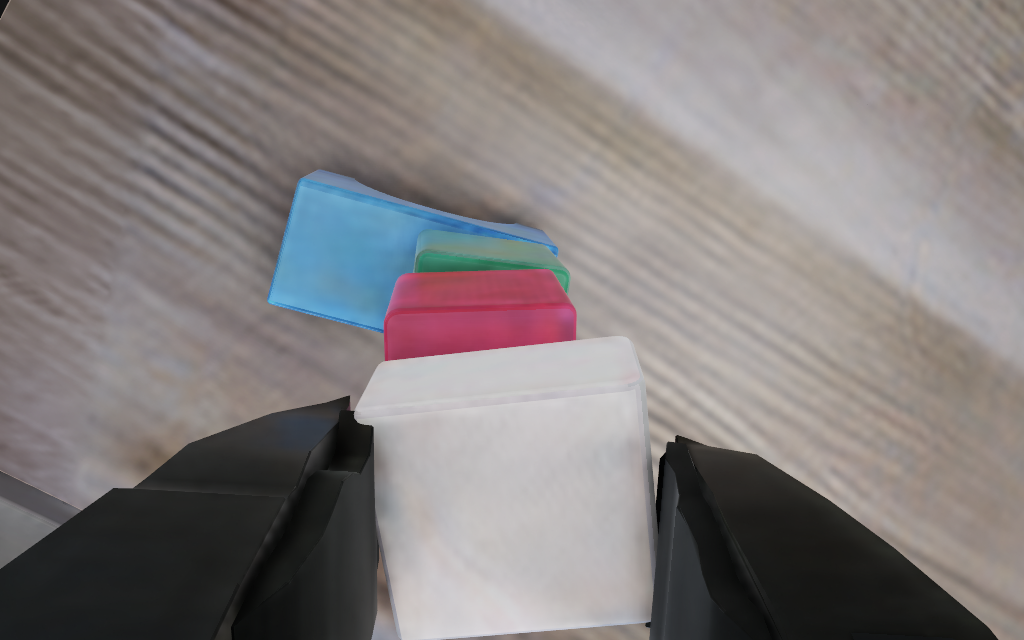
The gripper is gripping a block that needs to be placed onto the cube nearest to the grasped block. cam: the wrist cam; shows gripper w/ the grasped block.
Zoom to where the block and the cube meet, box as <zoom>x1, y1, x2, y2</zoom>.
<zoom>210, 120, 730, 640</zoom>
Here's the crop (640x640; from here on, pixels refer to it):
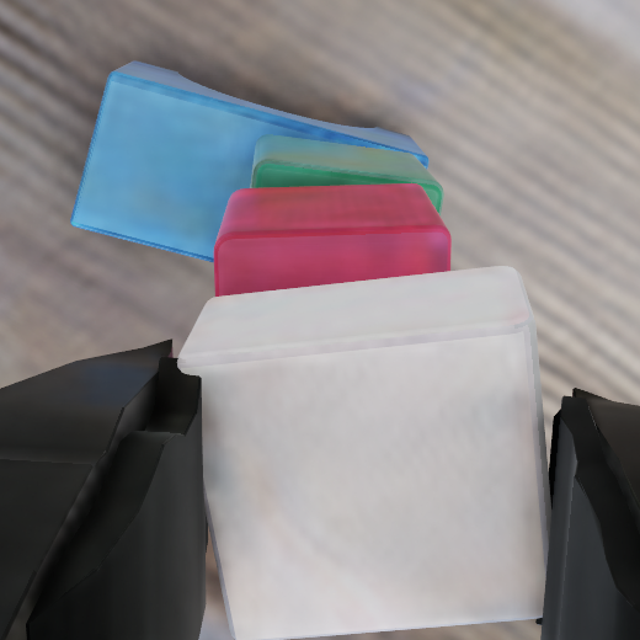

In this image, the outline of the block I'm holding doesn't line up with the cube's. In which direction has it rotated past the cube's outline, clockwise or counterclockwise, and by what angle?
Counterclockwise, 8°.

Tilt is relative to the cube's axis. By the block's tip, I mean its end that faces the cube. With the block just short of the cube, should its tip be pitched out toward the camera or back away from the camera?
Back away from the camera

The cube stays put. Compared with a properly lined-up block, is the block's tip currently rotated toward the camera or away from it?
The tip is rotated 3° toward the camera.

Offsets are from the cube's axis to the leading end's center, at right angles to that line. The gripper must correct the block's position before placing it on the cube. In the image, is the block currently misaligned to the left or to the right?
To the right

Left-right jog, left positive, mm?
3.3 mm

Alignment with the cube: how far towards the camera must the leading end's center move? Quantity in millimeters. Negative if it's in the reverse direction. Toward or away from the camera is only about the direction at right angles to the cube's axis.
-1.5

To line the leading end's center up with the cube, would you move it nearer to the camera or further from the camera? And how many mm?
1.5 mm further

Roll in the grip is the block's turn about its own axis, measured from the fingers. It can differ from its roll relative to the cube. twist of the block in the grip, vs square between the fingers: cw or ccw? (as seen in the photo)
ccw

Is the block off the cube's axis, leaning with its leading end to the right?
Yes

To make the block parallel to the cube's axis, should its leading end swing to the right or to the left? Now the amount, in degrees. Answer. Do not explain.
8 degrees left
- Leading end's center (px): (378, 412)
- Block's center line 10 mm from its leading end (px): (374, 464)
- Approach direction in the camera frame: [-0.09, -0.24, 0.97]
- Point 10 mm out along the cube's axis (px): (339, 376)
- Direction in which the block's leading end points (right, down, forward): [0.04, -0.31, 0.95]
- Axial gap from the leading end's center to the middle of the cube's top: 25.7 mm
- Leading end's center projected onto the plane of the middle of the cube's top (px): (358, 330)
